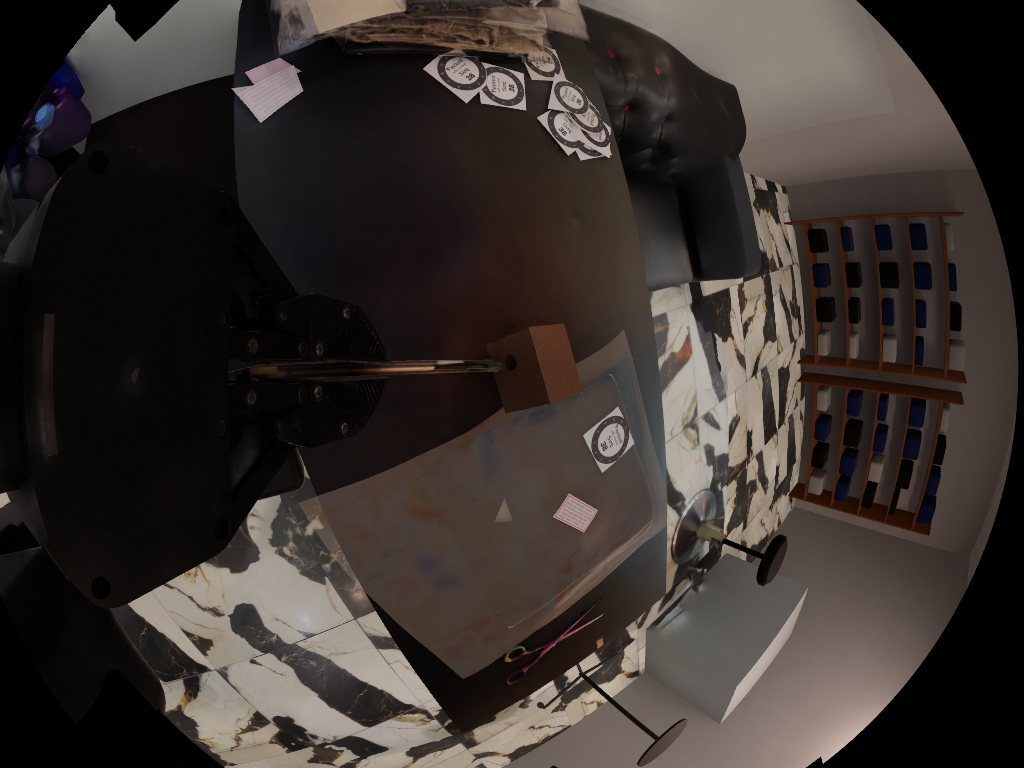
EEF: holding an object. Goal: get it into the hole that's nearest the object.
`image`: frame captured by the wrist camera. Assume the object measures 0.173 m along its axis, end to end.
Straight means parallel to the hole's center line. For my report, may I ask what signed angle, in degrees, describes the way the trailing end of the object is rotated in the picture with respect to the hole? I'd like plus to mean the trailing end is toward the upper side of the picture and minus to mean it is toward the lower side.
+9°
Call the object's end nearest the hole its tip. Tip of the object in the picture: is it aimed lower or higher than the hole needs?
lower
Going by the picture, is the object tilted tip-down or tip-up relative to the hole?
tip-down
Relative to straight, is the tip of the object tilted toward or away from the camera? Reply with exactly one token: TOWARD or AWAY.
TOWARD
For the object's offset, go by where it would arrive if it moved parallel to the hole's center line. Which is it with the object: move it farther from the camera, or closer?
Move it closer to the camera, 2.6 mm.
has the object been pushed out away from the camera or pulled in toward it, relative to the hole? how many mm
pushed out away from the camera, 2.6 mm
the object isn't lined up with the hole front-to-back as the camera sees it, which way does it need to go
forward, toward the camera
